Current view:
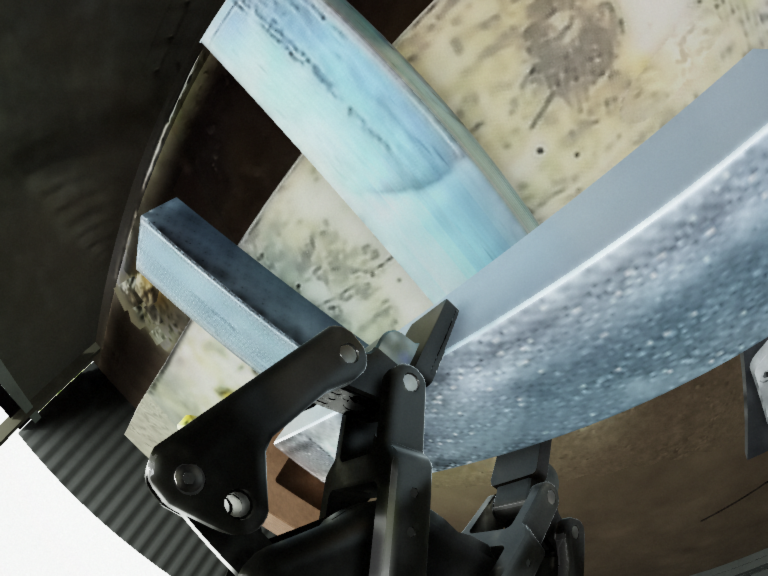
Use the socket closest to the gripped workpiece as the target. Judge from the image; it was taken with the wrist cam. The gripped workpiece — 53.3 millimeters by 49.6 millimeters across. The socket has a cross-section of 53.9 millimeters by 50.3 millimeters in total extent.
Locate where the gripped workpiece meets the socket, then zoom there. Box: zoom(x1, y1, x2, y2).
zoom(190, 196, 570, 576)
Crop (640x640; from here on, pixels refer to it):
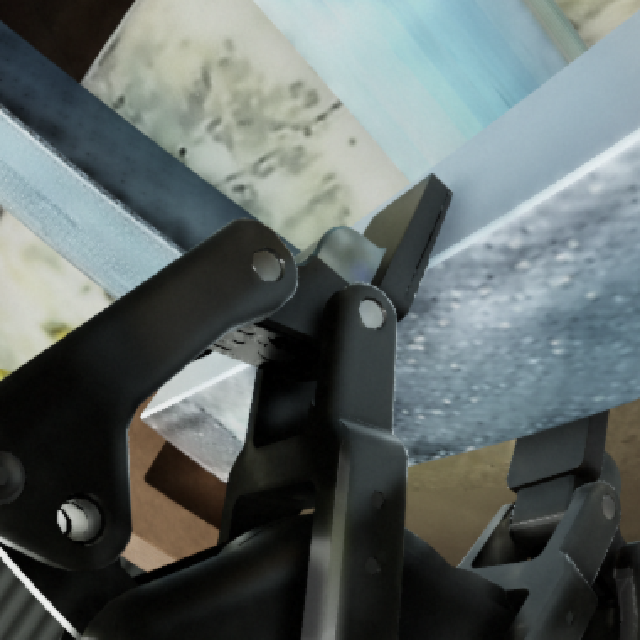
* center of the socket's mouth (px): [222, 469]
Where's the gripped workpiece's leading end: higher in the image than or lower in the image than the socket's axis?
higher
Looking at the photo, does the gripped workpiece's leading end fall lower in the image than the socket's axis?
no
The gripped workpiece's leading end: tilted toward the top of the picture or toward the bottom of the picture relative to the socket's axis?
up
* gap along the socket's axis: 25.5 mm
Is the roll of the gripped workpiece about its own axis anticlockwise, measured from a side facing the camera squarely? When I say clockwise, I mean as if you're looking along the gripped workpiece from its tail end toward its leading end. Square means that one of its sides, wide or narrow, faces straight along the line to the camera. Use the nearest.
yes
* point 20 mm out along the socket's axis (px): [242, 458]
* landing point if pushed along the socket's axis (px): [200, 429]
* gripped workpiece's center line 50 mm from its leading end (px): [288, 385]
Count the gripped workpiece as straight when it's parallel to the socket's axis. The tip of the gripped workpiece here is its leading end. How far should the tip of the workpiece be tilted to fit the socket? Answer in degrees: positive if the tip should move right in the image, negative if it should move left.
+3°
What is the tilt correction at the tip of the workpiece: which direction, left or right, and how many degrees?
Right, 3°
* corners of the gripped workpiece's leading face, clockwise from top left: [204, 327], [299, 404], [246, 499], [138, 417]
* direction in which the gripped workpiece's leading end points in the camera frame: [-0.56, 0.50, 0.66]
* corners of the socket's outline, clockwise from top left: [197, 391], [294, 456], [250, 548], [141, 479]
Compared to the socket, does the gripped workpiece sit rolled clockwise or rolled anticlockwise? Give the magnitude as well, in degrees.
clockwise, 1°
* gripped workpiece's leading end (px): [224, 412]
